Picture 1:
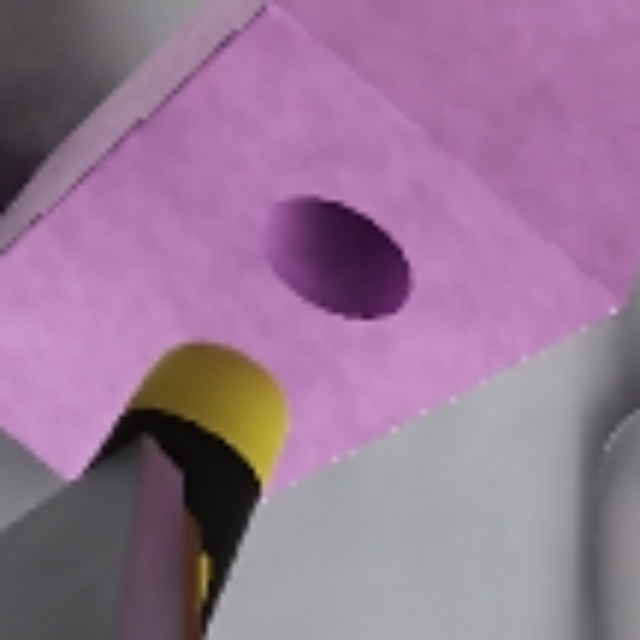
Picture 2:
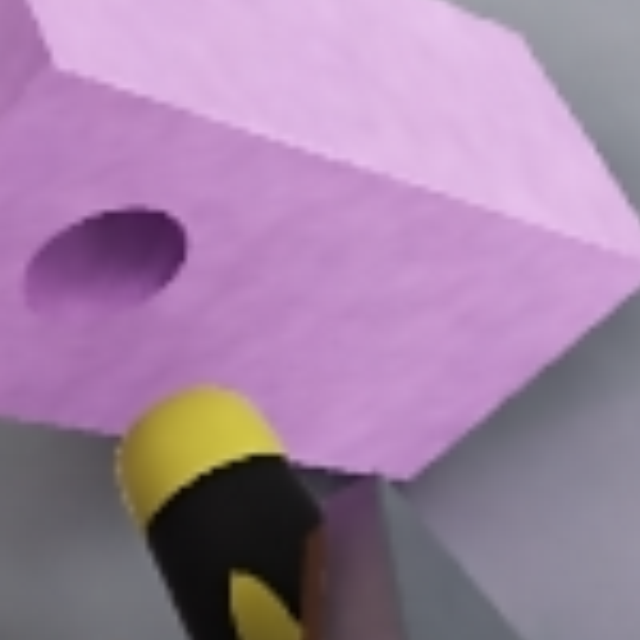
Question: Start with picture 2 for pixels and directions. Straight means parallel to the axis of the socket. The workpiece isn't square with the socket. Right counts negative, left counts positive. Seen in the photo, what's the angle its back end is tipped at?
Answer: -6°
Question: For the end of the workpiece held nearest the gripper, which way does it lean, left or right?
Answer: right
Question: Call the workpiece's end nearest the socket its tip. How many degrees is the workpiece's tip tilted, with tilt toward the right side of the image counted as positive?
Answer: -6°
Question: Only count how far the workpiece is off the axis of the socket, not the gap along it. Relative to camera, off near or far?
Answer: Far
